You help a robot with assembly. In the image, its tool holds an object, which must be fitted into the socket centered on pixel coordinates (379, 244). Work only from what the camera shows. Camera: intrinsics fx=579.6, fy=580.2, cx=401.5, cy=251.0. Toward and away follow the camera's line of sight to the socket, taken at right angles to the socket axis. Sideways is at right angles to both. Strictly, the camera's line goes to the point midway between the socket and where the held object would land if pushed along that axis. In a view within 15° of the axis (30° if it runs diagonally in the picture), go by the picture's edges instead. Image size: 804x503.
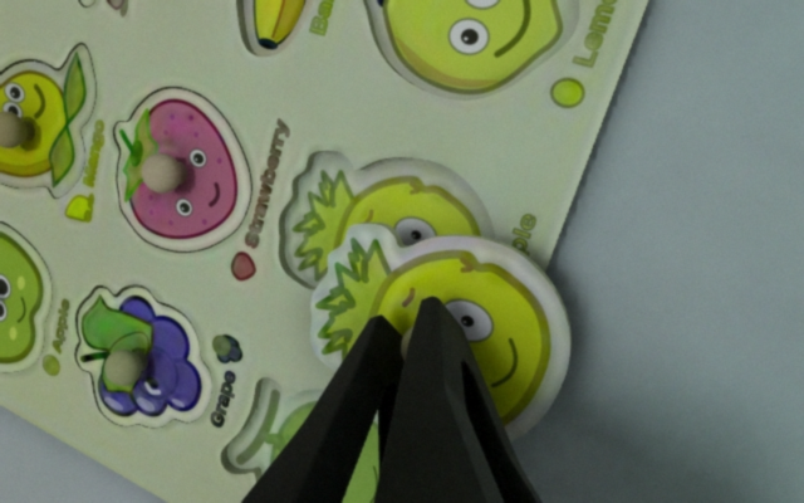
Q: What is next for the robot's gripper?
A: Move the object 26.5 mm up in the image and 8.6 mm farther from the camera. Then slide it straight in.
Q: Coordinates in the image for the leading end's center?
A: (434, 329)
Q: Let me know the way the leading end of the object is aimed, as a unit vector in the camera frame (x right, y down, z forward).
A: [0.33, -0.14, 0.94]
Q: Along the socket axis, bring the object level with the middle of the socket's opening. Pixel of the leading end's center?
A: (452, 312)
